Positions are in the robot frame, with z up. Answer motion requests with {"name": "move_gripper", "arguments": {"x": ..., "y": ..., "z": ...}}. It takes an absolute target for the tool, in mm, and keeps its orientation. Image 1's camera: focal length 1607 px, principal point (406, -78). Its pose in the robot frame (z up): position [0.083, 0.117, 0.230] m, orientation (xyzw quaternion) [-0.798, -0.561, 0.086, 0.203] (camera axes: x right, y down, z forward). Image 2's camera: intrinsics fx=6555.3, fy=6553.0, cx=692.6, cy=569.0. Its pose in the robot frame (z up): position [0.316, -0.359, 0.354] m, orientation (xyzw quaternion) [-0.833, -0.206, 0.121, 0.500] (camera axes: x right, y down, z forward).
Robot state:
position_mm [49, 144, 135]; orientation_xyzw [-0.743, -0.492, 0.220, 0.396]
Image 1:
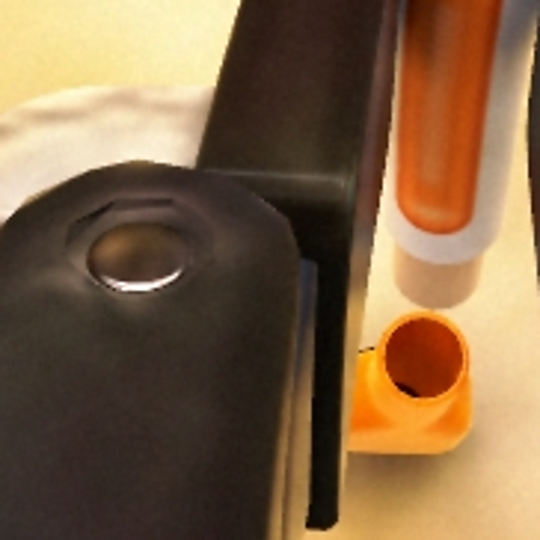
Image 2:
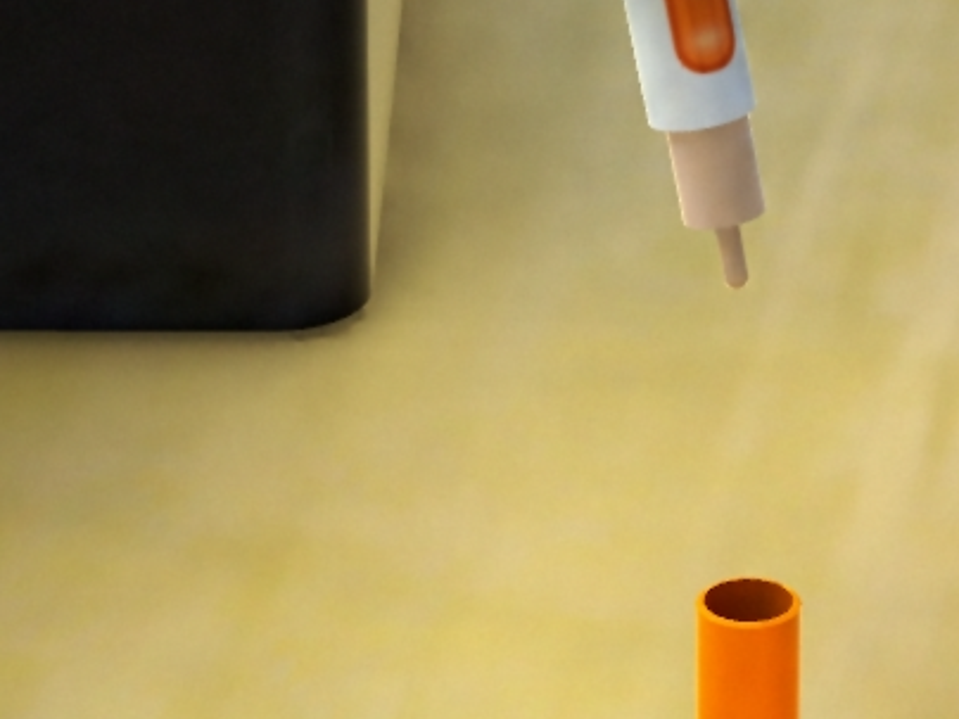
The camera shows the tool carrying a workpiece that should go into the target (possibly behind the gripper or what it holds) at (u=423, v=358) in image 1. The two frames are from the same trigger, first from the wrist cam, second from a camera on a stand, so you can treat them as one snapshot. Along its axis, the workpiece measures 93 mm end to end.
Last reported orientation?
[-0.743, -0.492, 0.220, 0.396]

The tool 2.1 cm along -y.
{"name": "move_gripper", "arguments": {"x": 49, "y": 123, "z": 135}}

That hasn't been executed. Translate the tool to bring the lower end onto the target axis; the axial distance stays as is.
{"name": "move_gripper", "arguments": {"x": 49, "y": 147, "z": 135}}
